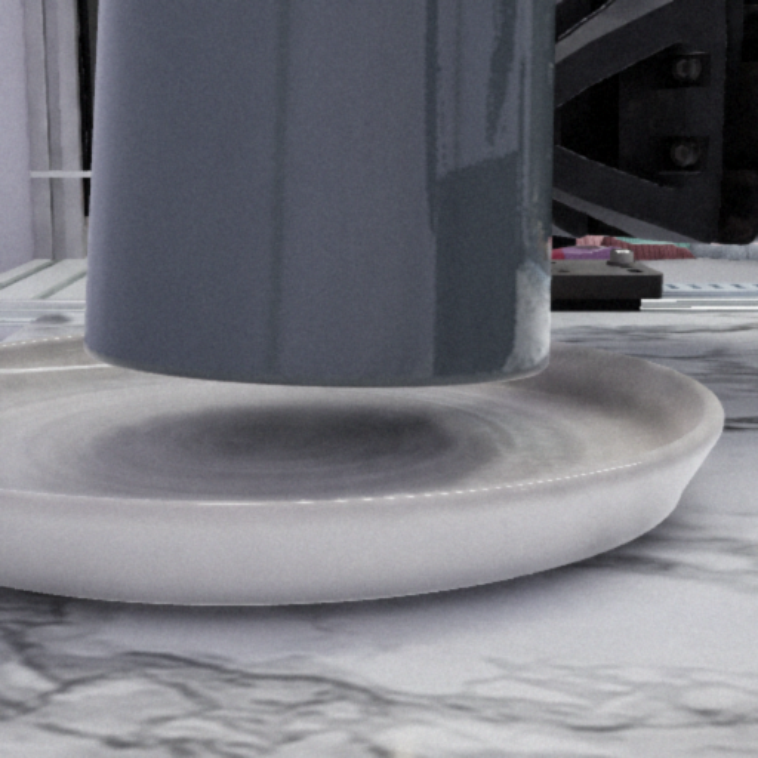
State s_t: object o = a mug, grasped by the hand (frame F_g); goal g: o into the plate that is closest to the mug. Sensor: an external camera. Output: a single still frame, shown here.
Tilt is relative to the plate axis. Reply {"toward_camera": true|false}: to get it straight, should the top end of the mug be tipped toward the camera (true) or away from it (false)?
{"toward_camera": true}

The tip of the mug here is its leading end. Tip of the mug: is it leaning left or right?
Left.

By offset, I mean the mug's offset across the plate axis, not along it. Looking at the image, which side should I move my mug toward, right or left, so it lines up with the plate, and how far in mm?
Left, 10 mm

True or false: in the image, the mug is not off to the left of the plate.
True

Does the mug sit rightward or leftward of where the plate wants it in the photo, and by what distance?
Rightward, 10 mm
